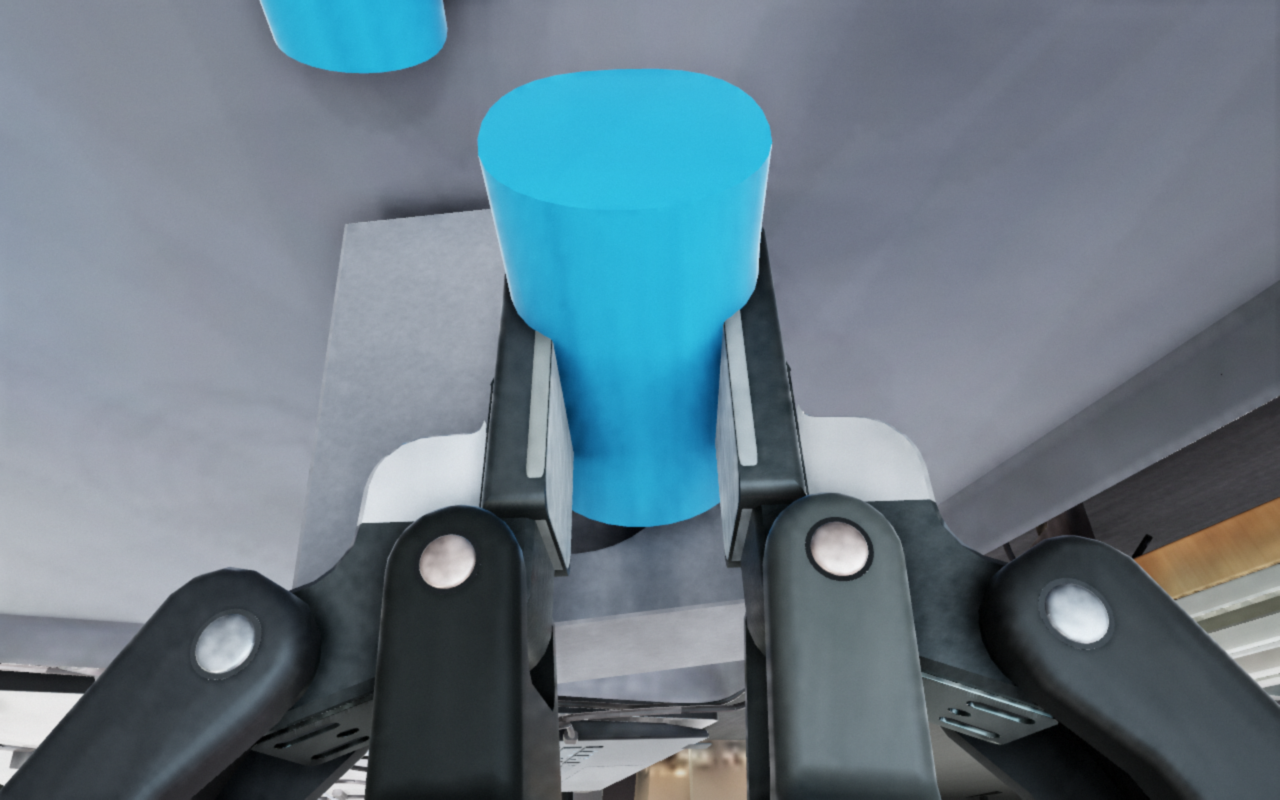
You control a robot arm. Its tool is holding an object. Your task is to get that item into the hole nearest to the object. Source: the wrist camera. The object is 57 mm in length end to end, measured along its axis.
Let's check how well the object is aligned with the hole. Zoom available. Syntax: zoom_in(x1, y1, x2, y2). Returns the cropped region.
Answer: zoom_in(280, 0, 990, 710)
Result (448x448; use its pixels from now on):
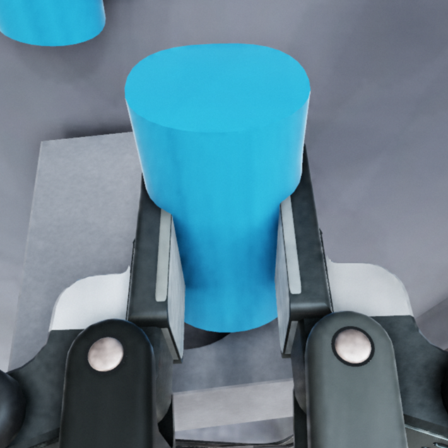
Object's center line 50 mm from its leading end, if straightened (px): [220, 138]

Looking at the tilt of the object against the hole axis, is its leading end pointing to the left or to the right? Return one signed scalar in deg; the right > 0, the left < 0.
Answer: -2
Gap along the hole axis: 12.1 mm
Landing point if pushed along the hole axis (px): [230, 310]
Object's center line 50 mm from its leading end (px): [227, 122]

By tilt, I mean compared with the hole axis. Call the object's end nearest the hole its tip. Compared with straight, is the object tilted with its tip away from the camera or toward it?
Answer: It's tilted with its tip toward the camera.

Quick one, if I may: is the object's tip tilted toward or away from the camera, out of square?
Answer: Toward

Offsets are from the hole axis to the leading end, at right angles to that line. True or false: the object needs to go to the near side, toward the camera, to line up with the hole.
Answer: False

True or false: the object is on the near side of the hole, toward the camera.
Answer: True
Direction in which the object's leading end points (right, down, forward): [0.01, 0.61, 0.79]
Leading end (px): [229, 288]
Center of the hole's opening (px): [186, 306]
